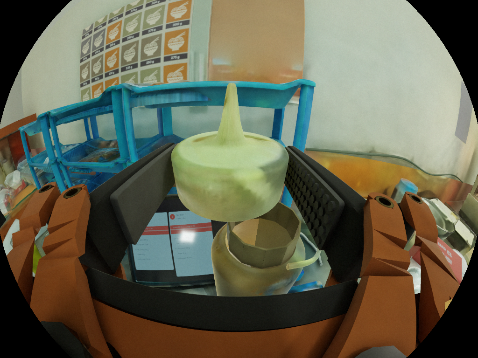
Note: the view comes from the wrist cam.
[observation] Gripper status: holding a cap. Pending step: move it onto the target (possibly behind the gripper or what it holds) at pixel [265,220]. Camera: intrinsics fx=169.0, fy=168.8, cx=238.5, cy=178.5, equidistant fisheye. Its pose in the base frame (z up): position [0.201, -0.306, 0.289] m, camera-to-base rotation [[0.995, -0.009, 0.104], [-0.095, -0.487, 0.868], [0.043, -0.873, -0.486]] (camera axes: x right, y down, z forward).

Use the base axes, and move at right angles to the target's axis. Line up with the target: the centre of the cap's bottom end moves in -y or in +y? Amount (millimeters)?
+y, 1.5 mm
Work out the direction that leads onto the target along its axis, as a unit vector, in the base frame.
[0.00, 0.00, -1.00]
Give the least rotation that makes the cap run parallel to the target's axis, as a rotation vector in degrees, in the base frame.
[-3, 0, 0]
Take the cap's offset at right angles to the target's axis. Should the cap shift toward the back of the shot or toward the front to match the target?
Toward the back
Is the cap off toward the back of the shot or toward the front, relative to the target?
Toward the front
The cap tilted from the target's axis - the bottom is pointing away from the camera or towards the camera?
Away
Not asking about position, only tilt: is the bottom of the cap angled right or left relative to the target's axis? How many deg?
0°
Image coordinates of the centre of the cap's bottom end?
[229, 184]
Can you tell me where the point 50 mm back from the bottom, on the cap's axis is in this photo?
[231, 101]
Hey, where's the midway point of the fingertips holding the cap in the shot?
[230, 156]
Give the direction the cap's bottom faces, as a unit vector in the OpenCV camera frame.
[-0.04, 0.85, 0.53]
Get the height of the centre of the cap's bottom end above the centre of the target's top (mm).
32.9 mm
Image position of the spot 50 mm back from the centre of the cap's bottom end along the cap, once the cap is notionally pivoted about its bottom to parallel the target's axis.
[231, 100]
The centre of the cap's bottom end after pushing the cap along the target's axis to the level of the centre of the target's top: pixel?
[229, 223]
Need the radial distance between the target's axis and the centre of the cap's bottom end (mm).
27.4 mm
